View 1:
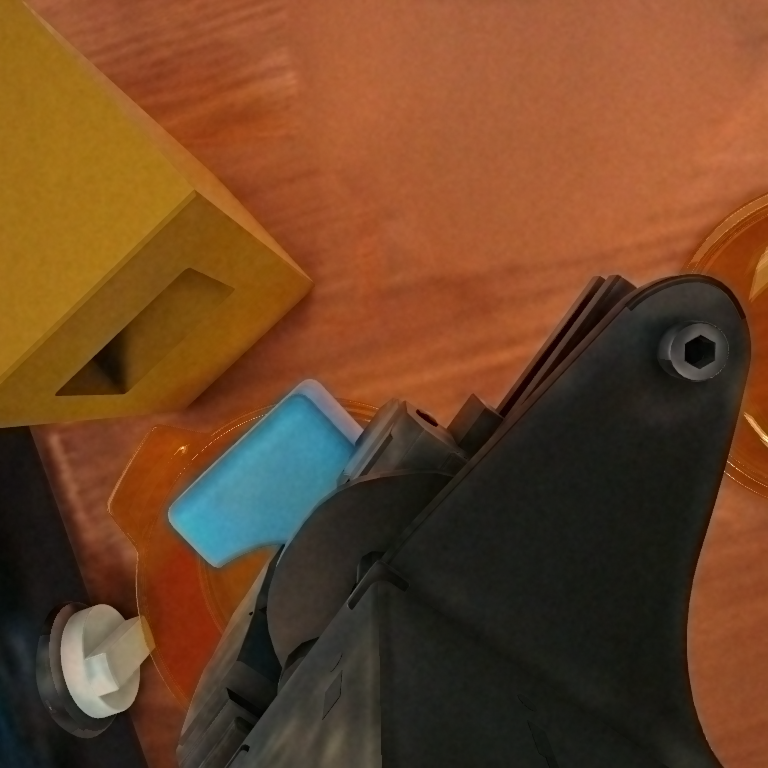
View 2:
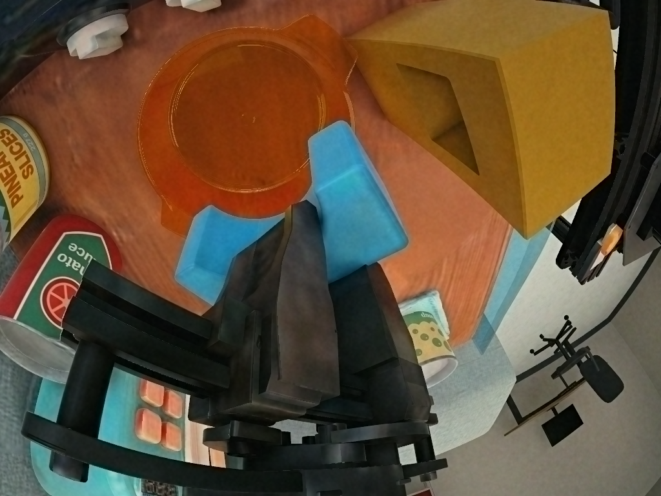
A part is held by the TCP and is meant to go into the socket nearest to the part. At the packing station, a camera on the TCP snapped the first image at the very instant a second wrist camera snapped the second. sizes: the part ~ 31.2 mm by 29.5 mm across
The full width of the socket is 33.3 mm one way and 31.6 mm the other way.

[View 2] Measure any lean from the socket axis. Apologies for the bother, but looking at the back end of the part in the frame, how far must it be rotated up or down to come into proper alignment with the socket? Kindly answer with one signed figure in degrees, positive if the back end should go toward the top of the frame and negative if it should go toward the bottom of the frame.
-4°
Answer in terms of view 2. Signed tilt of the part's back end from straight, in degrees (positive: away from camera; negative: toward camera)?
+7°
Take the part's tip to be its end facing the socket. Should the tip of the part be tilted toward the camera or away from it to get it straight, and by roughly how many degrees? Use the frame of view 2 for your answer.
Away from the camera, 7°
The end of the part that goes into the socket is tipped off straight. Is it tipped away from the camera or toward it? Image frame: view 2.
toward
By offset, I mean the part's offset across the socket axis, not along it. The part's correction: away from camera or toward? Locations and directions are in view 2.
Away from the camera.
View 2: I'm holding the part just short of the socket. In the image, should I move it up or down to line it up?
up
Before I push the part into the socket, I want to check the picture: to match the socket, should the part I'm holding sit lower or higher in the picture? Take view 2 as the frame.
higher
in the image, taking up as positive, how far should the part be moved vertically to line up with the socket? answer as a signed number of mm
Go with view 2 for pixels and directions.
+7 mm
